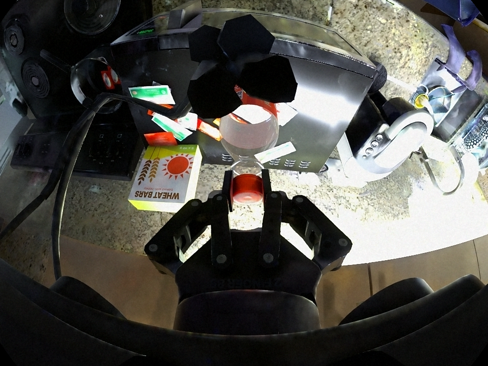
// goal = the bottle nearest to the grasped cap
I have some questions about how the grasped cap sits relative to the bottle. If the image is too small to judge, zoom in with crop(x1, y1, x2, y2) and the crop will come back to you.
crop(200, 130, 300, 230)
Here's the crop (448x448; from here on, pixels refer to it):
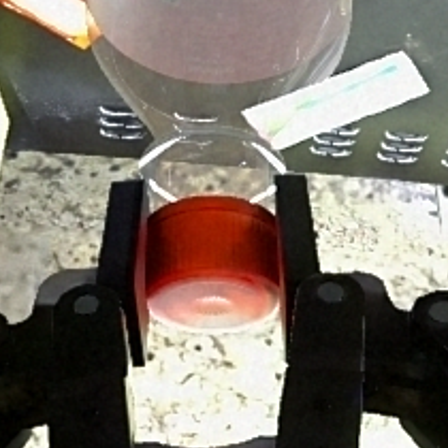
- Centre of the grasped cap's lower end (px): (212, 234)
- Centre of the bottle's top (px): (212, 176)
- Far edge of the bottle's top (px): (211, 217)
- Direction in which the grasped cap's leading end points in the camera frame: [0.01, -0.85, 0.52]
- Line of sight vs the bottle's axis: 54°
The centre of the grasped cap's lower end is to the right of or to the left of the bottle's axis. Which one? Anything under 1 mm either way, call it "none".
none
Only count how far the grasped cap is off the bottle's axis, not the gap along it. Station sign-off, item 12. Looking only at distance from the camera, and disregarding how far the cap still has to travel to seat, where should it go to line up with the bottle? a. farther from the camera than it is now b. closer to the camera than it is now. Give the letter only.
a
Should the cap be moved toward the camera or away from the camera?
away from the camera
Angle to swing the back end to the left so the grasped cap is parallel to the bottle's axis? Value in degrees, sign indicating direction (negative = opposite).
1
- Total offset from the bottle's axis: 3 mm
